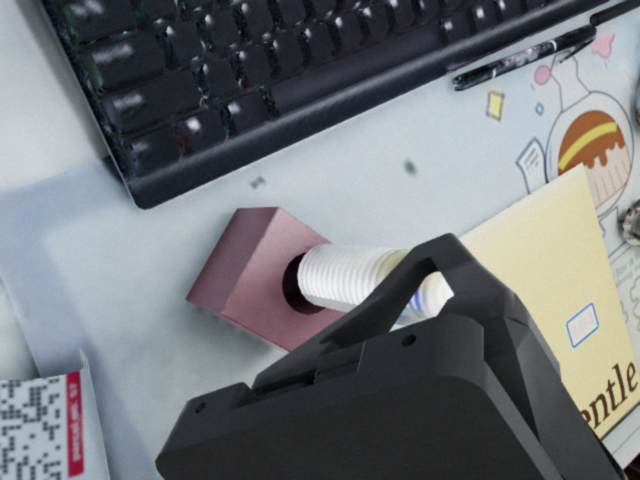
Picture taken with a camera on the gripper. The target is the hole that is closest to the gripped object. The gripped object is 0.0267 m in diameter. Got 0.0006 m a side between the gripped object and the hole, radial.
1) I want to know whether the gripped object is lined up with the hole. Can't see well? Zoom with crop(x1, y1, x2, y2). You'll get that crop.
crop(200, 120, 500, 420)
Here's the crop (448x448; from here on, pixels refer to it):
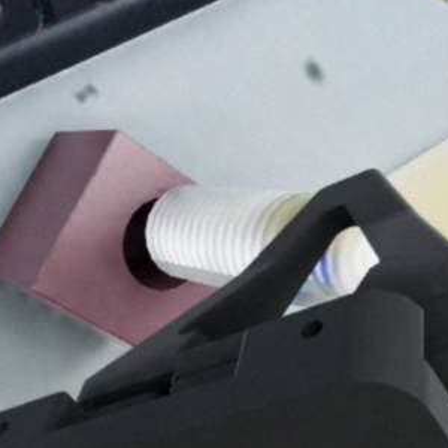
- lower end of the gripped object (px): (182, 231)
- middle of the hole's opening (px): (165, 243)
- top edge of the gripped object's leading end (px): (190, 187)
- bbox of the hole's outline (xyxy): [123, 197, 205, 290]
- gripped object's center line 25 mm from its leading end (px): (230, 238)
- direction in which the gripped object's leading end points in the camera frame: [-0.51, -0.02, 0.86]
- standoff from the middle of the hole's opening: 5.7 mm
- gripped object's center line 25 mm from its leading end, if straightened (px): (229, 239)
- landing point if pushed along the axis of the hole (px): (173, 229)
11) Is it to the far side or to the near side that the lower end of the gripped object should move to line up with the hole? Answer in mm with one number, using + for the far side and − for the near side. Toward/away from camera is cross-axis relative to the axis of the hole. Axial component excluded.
-1.8
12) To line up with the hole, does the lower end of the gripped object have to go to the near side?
yes
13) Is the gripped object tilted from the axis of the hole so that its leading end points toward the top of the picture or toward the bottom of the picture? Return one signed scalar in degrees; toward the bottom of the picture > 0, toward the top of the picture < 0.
1
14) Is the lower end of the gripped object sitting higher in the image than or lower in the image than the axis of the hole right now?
higher
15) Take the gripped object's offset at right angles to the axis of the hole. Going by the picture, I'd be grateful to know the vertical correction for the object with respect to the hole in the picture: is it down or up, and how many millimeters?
Down, 4.5 mm
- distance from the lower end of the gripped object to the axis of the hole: 4.9 mm
